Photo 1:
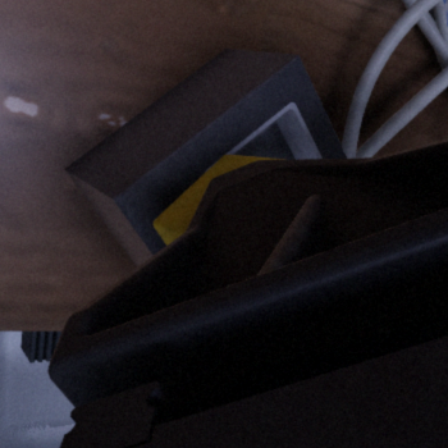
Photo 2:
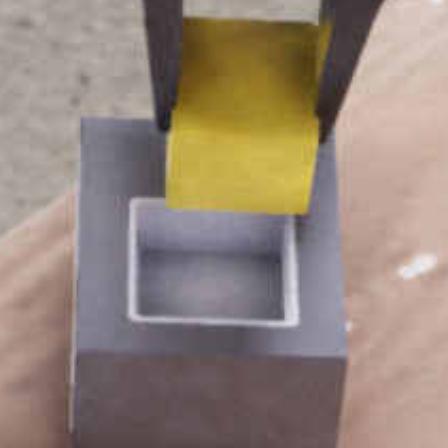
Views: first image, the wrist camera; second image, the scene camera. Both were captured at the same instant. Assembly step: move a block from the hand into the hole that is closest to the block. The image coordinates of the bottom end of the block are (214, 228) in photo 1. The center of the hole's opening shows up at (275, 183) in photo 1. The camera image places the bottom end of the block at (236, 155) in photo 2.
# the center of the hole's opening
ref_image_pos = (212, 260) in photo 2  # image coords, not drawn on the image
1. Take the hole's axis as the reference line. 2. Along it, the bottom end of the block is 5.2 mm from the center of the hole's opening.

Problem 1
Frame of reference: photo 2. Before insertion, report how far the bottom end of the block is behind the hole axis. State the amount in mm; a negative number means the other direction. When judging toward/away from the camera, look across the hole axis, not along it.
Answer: 21.2
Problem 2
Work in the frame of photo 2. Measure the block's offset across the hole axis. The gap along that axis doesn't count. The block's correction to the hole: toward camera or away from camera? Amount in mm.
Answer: Toward camera, 21.2 mm.
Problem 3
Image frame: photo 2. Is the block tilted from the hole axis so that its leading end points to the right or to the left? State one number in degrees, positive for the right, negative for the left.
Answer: -1
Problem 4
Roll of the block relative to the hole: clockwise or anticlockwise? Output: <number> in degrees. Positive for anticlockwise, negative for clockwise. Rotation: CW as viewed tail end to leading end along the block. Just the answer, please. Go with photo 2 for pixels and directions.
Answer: -1
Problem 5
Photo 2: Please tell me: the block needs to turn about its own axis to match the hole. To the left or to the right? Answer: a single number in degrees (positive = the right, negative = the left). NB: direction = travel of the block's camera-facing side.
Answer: 1
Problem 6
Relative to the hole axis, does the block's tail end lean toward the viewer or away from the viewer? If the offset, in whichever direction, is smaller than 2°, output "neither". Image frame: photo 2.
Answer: Toward
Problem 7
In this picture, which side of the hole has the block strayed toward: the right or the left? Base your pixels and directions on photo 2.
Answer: It has strayed toward the right.
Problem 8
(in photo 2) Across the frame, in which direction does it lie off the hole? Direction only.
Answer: right
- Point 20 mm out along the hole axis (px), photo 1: (323, 200)
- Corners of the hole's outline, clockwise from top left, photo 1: (209, 173), (292, 106), (334, 191), (259, 256)
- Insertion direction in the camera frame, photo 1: [-0.52, -0.27, 0.81]
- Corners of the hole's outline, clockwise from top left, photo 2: (136, 202), (287, 207), (291, 321), (135, 316)
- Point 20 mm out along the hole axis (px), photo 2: (219, 181)
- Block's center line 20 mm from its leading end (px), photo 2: (244, 91)
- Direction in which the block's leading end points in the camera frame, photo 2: [-0.02, 0.58, 0.81]
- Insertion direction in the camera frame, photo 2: [-0.03, 0.72, 0.69]
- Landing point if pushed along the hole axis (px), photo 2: (234, 175)
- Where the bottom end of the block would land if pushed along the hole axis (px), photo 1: (204, 222)
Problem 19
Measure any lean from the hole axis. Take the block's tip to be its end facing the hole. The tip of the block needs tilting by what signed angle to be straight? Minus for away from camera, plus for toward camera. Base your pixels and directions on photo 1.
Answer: -6°
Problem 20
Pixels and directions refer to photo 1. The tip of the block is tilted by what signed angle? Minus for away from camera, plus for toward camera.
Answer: +6°
